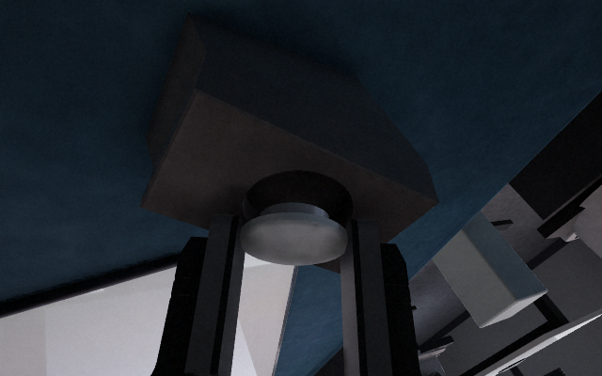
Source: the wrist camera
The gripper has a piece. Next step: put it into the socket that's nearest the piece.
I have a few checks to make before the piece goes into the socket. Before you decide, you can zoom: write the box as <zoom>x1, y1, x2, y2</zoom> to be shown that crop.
<zoom>190, 130, 390, 330</zoom>
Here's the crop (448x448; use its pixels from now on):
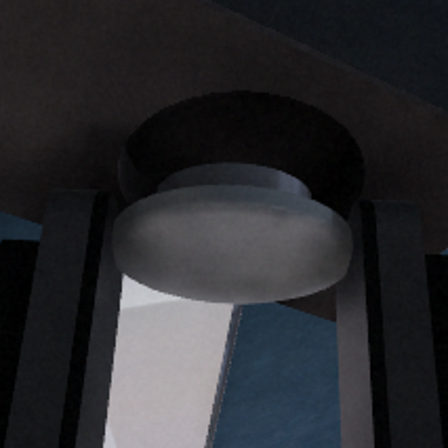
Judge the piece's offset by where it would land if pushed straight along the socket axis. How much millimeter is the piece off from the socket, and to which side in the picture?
1 mm to the left
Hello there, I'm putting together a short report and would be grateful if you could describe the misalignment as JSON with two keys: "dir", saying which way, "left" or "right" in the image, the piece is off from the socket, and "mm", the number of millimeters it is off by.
{"dir": "left", "mm": 1}
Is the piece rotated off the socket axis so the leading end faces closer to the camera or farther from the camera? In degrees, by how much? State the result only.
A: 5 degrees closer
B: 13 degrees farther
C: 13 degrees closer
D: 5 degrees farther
C
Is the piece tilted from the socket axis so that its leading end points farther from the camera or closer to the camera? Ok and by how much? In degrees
Closer, 13 degrees
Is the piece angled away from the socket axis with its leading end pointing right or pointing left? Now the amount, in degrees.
Right, 1 degree
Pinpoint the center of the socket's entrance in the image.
(241, 179)
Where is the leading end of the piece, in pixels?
(233, 199)
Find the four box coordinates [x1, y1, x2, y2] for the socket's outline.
[117, 91, 364, 251]
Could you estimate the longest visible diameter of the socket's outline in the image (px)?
247 px
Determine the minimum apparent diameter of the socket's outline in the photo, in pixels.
160 px
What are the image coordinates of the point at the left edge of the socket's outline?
(118, 178)
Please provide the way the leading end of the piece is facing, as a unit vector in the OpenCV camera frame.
[0.03, -0.86, 0.50]
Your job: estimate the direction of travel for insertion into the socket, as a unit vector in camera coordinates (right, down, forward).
[0.00, -0.73, 0.69]
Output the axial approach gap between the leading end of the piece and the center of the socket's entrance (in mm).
3 mm
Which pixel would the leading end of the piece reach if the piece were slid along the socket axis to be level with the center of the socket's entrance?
(234, 181)
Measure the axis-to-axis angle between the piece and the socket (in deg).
13 degrees
